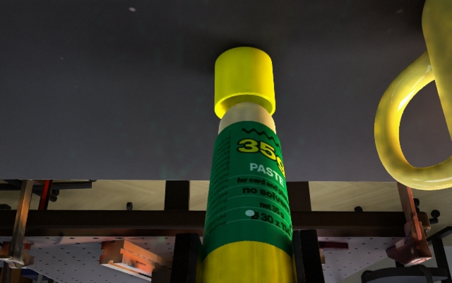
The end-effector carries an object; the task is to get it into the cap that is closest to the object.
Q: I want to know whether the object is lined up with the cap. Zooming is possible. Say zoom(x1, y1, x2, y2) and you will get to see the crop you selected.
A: zoom(80, 23, 340, 283)
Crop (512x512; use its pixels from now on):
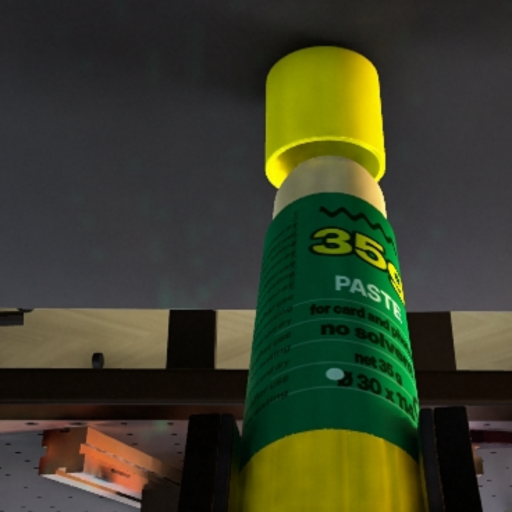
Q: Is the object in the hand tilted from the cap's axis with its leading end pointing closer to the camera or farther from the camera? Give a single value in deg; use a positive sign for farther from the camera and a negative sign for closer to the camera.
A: 32
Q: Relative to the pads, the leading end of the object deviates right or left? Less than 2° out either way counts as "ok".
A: ok
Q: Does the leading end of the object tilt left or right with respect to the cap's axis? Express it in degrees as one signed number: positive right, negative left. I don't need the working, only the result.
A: 1
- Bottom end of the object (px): [329, 199]
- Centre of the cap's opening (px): [325, 170]
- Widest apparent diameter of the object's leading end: 99 px
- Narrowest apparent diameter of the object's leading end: 87 px
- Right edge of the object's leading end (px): [378, 197]
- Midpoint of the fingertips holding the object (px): [331, 442]
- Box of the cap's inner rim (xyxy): [271, 140, 379, 196]
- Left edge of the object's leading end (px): [279, 200]
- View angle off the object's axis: 29°
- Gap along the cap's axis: 8.6 mm
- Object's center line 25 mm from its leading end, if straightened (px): [332, 292]
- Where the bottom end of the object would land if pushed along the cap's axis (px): [327, 169]
